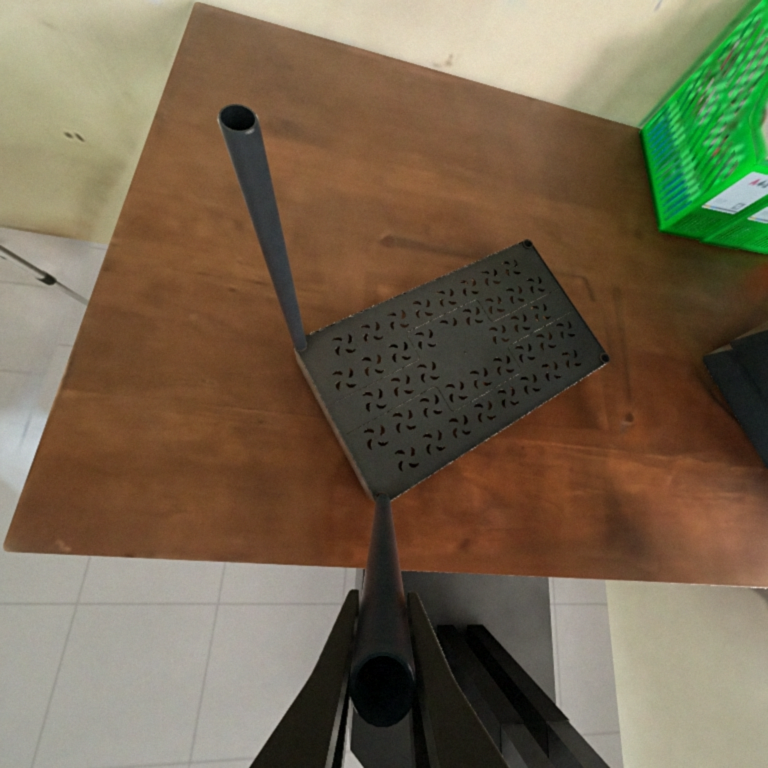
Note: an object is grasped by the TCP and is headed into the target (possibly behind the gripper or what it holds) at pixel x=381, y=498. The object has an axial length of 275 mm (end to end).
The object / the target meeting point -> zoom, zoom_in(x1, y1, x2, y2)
zoom_in(360, 450, 460, 550)
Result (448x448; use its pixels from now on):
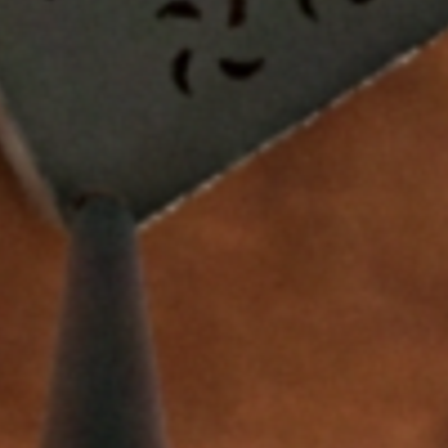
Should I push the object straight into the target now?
No. Tilt the object's rear end 9° right, pivoting on its leading end. Move the object 1.0 mm left and 0.7 mm up in the image. Then guide it straight in.
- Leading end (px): (103, 222)
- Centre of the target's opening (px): (97, 217)
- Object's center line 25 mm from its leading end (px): (103, 239)
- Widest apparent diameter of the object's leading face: 53 px
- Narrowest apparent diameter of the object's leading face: 50 px
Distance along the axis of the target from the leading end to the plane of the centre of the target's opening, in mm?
Hard to tell when looking along the axis: about 0 to 37 mm. A look from the side would help.
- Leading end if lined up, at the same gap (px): (99, 219)
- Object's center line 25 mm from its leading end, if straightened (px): (121, 236)
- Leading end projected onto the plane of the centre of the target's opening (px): (101, 220)
